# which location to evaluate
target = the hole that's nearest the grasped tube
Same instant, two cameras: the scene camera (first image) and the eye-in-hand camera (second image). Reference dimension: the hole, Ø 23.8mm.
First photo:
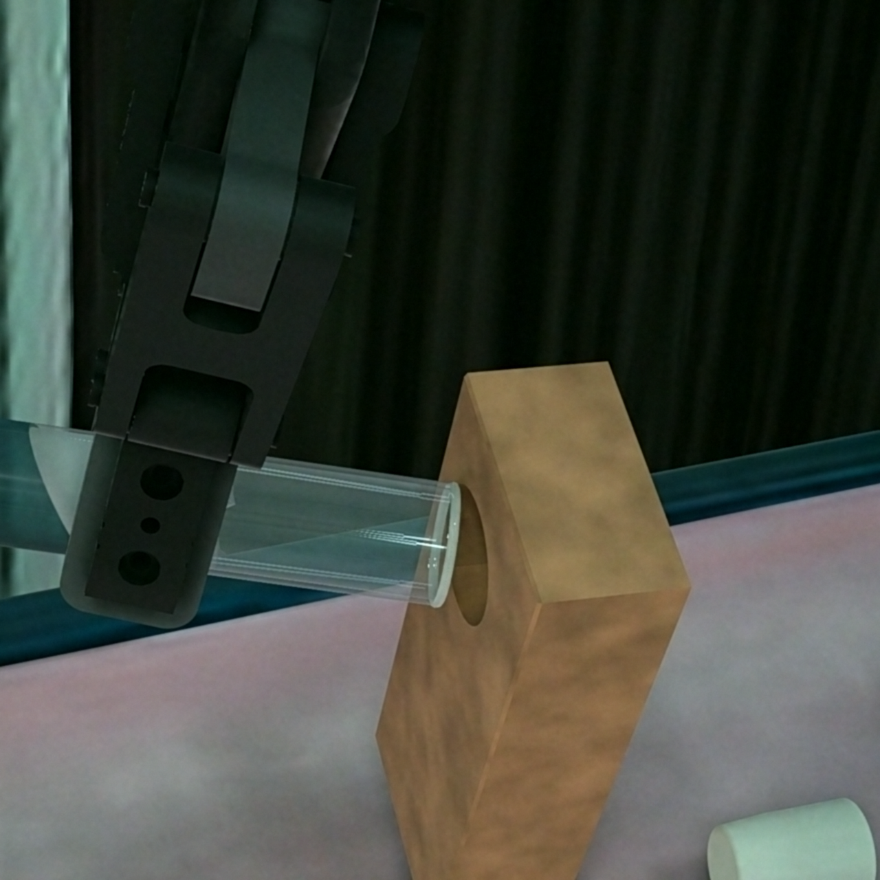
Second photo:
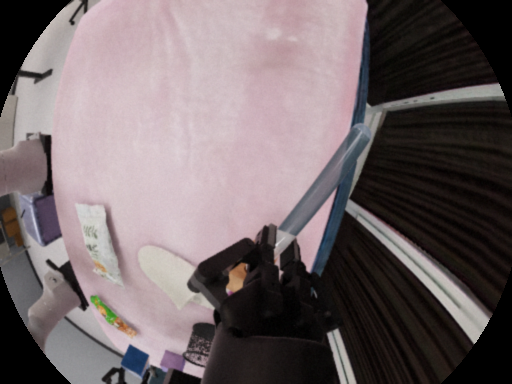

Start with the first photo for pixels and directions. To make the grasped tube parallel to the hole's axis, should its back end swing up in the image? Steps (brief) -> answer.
Leading end at [449, 545]
50 mm back along its center line: [145, 502]
If it were straight, that would be at [146, 576]
The difference has a component of 74.2 px up in the image
At about 6.25 px/mm, that's 74.2 / 6.25 = 11.9 mm
Its back end leans asin(11.9 / 50) = 14° that way, so its leading end points down in the image
=> no

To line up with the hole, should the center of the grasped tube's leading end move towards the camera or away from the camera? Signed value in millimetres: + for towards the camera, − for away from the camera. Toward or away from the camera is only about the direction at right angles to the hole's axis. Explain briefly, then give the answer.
The first photo: leading end at [449, 545], hole at [466, 554]
The second photo: leading end at [253, 269], hole at [253, 270]
Let g be the gap along the axis, d the offset away from the first photo's camera, and s the offset downward in the first photo
s ≈ -1.9 mm
In the first photo it looks 2.7 mm out along the axis: 0.96 g + 0.28 d = 2.7
In the second photo it looks -0.7 mm across the axis (right is positive): 0.68 d - 0.73 s = -0.7
Solving: g = 3.7 mm, d = -3.1 mm
=> -3.1

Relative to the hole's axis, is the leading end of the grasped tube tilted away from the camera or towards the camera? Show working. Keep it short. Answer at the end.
If it were straight, the grasped tube would be seen about 74° from end-on
It's seen about 83° from end-on
Its back end leans 83 - 74 = 9° away from the camera, so its leading end points towards the camera
=> towards
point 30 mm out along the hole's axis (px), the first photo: [290, 573]
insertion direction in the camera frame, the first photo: [0.96, -0.09, 0.27]
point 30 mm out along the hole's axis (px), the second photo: [261, 251]
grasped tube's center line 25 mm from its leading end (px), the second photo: [265, 256]
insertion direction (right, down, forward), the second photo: [-0.32, 0.92, 0.24]
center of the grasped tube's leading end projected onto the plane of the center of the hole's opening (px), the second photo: [252, 271]
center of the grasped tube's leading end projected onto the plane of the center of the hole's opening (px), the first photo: [470, 542]

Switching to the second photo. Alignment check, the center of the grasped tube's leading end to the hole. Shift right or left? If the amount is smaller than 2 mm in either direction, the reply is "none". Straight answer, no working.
none

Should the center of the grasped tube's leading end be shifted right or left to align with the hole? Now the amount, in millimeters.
0.7 mm right

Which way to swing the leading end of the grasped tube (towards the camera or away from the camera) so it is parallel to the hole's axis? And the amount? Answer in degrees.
4 degrees towards
